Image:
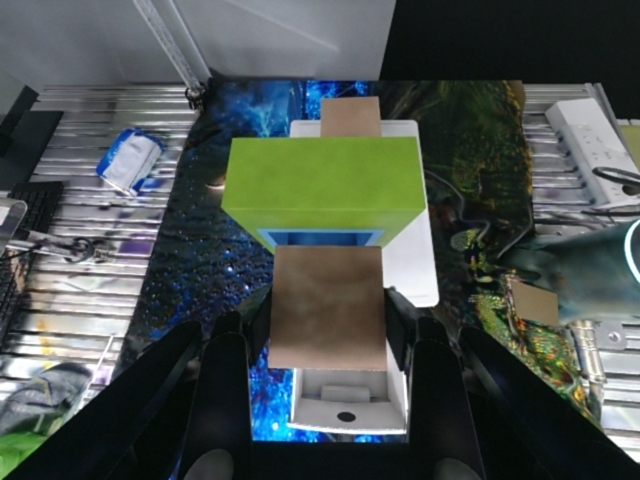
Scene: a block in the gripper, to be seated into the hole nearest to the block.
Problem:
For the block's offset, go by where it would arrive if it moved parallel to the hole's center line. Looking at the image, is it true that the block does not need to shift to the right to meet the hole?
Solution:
Yes
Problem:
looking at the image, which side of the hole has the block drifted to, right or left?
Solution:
right
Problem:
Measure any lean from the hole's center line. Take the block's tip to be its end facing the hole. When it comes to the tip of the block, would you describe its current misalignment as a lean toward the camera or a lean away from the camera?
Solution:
Toward
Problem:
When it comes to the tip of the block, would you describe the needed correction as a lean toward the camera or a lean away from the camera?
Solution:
Away
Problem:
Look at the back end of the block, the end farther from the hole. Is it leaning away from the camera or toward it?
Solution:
Away
